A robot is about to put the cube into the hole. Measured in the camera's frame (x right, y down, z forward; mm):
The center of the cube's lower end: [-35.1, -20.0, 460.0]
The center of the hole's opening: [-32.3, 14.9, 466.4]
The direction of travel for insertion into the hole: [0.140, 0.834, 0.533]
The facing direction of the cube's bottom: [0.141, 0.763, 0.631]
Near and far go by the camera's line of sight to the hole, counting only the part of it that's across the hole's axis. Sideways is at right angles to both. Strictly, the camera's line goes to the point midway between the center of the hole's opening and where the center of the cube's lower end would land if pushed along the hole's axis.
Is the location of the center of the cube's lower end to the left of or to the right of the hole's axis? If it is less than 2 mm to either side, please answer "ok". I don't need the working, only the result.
right
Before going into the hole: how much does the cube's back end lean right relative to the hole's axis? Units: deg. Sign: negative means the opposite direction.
-1
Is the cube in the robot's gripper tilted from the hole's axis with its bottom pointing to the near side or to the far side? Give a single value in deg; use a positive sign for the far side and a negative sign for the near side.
7
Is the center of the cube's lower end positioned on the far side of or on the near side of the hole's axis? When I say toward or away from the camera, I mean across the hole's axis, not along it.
far side
